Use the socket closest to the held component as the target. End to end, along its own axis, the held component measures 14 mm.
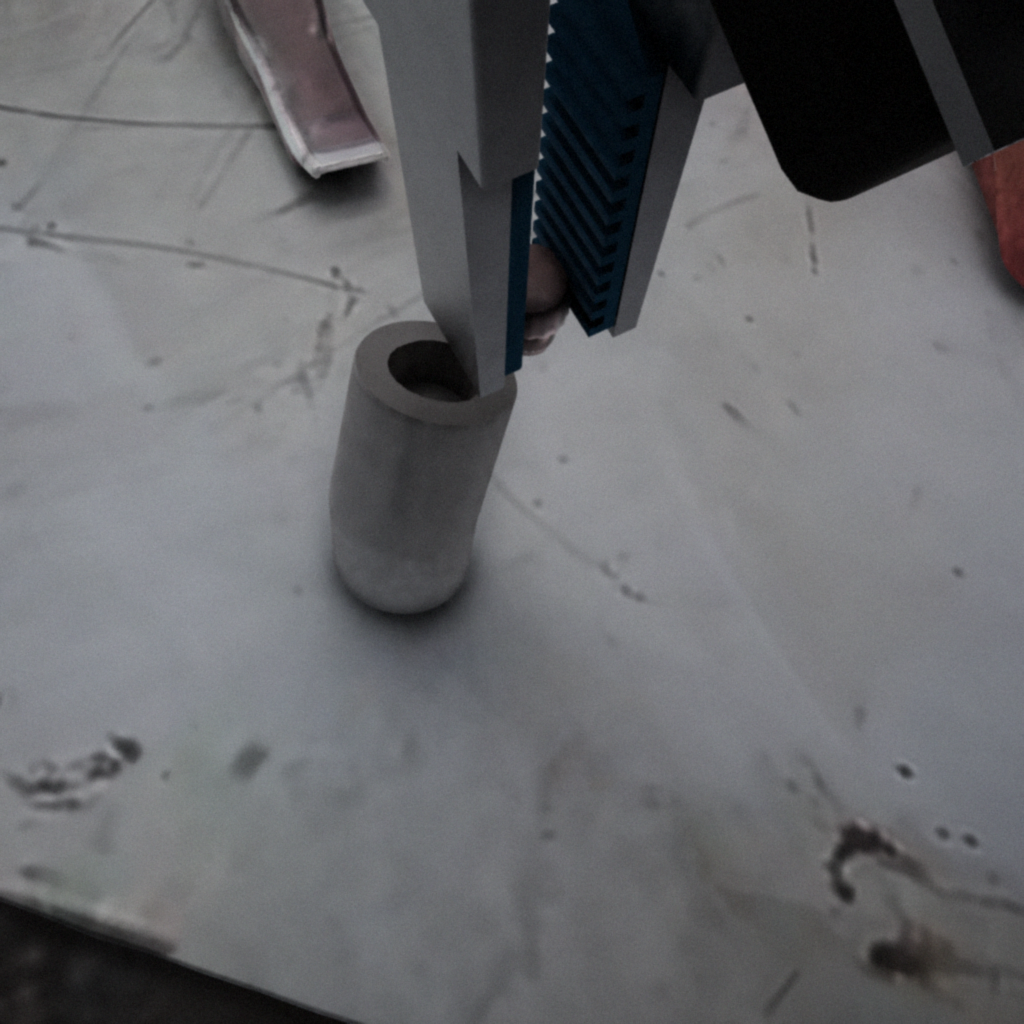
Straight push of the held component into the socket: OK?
Not yet. Swing the held component's rear end 8° right and 25° away from the camera, pivoting on its leading end. Move the held component 11 mm left and 1 mm away from the camera. Then guide it straight in.
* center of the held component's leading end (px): (526, 335)
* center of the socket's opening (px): (437, 370)
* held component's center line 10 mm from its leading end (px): (529, 295)
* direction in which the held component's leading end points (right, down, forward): [-0.03, 0.38, 0.92]
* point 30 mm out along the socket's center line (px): (482, 190)
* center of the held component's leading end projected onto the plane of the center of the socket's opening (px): (507, 395)
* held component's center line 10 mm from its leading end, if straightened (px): (544, 275)
